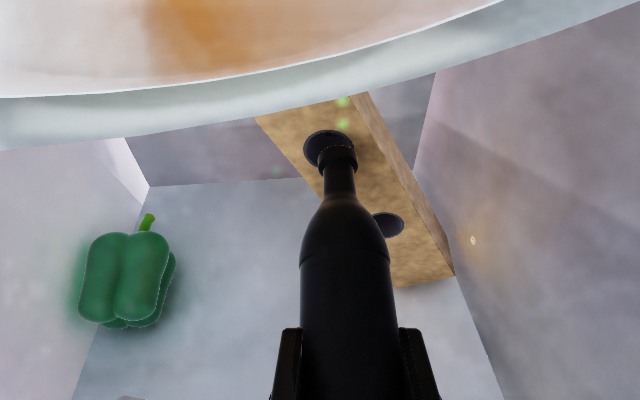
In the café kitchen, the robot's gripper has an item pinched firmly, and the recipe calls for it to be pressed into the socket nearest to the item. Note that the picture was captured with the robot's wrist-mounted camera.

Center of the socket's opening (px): (328, 151)
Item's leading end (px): (337, 157)
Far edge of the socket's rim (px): (327, 168)
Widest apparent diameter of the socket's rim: 45 px
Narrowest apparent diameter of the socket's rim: 35 px
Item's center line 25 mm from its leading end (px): (340, 206)
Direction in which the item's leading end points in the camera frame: [-0.02, -0.83, 0.56]
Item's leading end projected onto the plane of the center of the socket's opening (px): (337, 149)
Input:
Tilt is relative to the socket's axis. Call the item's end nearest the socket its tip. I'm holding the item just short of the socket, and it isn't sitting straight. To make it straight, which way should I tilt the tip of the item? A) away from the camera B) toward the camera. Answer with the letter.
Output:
A
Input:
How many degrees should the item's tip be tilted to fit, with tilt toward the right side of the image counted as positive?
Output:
5°
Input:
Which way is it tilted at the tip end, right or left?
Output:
left
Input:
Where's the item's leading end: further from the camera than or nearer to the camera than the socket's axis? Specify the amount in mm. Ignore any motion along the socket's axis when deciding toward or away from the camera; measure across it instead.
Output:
1.2 mm nearer
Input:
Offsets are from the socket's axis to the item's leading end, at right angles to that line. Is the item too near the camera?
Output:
Yes
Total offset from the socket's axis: 4.2 mm
